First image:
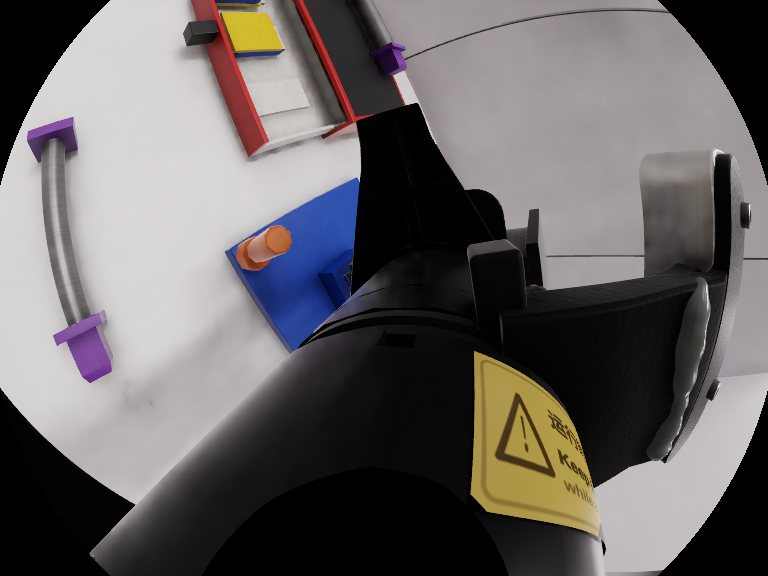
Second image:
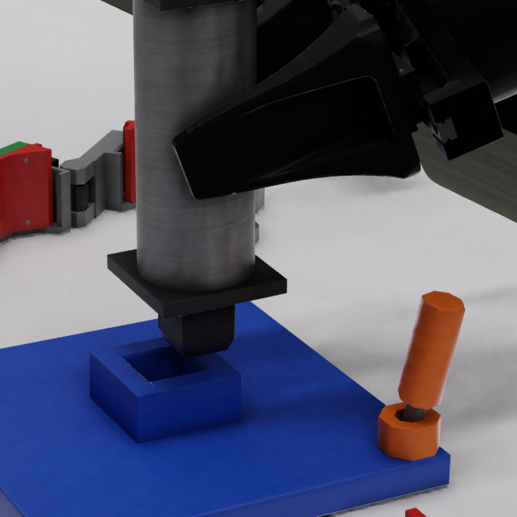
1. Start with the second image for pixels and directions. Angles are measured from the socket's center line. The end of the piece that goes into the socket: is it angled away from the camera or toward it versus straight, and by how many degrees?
Away from the camera, 2°

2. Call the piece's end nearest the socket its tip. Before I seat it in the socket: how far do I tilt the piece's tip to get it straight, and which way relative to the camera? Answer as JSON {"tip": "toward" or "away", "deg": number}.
{"tip": "toward", "deg": 2}

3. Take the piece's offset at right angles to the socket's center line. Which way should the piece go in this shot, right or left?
It should go left.

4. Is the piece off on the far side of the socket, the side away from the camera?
No
